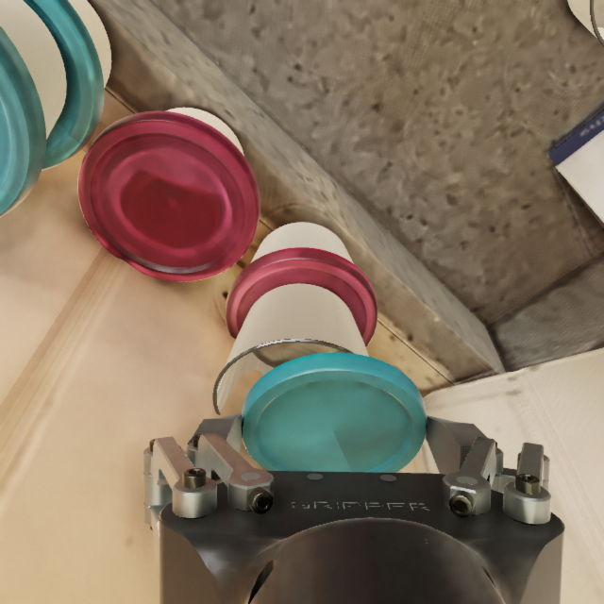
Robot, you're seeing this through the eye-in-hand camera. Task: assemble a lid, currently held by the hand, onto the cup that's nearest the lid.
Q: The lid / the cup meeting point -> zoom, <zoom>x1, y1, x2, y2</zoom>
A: <zoom>220, 140, 590, 510</zoom>
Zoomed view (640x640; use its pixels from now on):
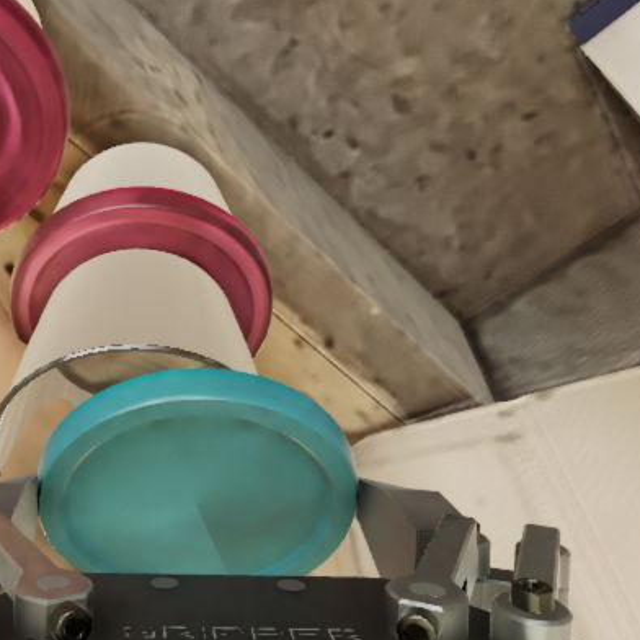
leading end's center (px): (195, 485)
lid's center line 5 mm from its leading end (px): (196, 500)
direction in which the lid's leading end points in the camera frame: [0.01, -0.59, 0.81]
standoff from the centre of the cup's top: 3.4 mm
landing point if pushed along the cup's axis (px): (195, 475)
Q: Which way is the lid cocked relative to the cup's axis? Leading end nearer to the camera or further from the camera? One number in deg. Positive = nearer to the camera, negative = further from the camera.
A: -1
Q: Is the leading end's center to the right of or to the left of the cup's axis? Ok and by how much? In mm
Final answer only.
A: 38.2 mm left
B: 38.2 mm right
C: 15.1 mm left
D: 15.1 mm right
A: D
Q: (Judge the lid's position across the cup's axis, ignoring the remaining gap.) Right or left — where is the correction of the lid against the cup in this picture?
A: Left
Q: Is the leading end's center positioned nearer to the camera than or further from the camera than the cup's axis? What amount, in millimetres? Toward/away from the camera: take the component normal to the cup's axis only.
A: 6.5 mm further
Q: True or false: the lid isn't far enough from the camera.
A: False
